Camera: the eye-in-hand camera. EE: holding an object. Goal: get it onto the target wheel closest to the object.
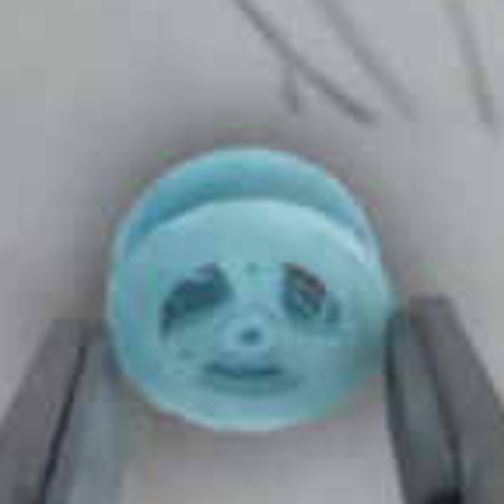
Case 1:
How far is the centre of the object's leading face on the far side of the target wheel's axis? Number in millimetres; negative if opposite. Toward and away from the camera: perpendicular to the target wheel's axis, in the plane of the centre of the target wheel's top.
+0.5
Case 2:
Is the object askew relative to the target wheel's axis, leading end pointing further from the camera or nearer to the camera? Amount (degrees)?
Nearer, 23 degrees
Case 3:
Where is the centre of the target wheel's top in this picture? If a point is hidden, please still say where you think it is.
(246, 287)
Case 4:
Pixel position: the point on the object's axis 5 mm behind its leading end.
(250, 336)
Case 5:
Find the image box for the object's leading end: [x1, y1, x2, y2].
[110, 192, 386, 405]
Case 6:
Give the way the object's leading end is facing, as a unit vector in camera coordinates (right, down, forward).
[-0.03, -0.62, 0.79]
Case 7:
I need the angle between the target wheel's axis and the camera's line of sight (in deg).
15 degrees
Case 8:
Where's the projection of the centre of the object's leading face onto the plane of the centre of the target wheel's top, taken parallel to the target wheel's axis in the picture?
(246, 292)
